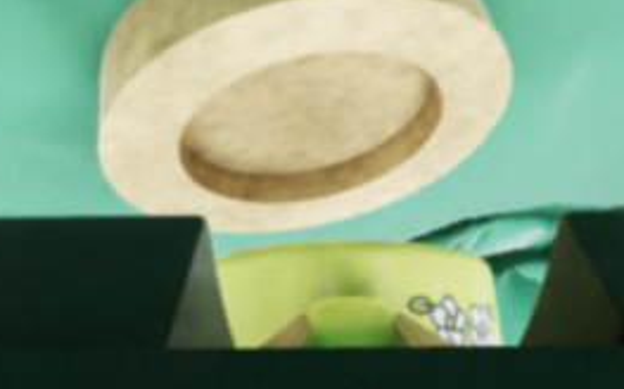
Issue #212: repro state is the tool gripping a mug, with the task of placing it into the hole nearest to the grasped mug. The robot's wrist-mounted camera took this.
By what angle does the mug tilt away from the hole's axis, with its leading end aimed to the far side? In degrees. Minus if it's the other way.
-11
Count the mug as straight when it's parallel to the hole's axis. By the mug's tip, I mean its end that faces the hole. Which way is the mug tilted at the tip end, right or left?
Right
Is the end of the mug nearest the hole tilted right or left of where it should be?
right
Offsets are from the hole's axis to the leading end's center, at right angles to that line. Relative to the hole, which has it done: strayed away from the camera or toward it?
away
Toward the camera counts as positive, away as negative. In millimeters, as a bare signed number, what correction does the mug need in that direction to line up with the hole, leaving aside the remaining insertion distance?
4.4
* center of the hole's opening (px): [314, 136]
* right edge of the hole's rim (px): [443, 105]
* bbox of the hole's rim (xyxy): [178, 51, 443, 203]
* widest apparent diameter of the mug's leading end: 283 px
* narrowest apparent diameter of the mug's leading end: 50 px
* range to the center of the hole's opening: 23.4 cm
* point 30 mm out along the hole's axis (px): [333, 222]
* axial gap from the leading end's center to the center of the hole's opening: 42.2 mm
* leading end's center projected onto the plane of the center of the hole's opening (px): [316, 142]
